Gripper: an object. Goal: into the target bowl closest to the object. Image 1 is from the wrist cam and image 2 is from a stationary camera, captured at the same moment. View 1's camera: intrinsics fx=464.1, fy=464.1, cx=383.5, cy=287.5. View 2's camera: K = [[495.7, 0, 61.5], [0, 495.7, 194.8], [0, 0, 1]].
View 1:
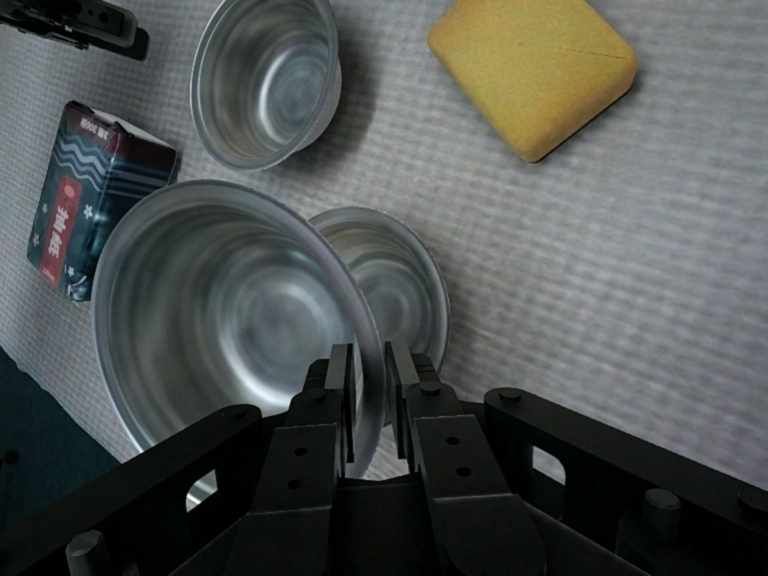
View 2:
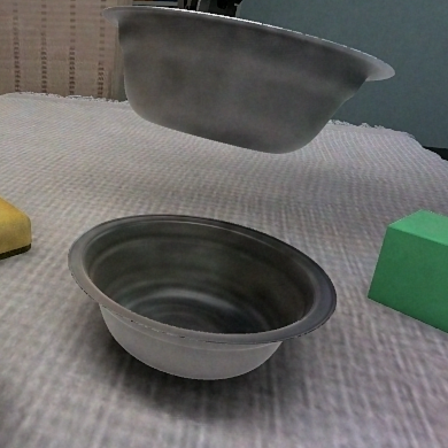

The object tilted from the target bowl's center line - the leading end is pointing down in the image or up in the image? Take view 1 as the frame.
Up

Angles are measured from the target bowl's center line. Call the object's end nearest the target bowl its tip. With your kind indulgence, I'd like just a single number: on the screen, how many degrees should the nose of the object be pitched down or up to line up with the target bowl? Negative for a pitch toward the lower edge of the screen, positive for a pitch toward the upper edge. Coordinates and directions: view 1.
-13°

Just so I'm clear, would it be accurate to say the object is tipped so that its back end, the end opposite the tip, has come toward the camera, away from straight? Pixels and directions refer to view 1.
Yes

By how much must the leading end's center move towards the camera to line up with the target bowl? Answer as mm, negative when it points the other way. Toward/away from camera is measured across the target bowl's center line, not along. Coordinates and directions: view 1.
-11.4

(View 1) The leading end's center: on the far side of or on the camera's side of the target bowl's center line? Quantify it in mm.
Camera's side, 11.4 mm

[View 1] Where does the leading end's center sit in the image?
[286, 329]

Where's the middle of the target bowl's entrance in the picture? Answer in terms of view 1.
[344, 318]

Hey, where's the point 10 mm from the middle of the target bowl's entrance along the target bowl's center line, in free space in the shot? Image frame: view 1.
[335, 318]

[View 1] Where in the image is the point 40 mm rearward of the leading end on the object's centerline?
[228, 359]

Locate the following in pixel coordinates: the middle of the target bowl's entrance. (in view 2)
[194, 264]

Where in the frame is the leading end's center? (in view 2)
[208, 136]

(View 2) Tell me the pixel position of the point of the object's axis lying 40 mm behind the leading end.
[233, 56]

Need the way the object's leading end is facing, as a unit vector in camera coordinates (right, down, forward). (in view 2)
[-0.23, 0.95, 0.22]

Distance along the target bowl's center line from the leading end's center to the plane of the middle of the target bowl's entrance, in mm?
65.5 mm

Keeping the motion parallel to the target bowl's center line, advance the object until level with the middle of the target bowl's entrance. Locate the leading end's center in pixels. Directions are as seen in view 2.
[192, 253]

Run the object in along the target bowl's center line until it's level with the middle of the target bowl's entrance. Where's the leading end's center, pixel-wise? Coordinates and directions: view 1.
[361, 321]

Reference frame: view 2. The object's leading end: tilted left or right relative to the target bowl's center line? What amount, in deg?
Left, 9°
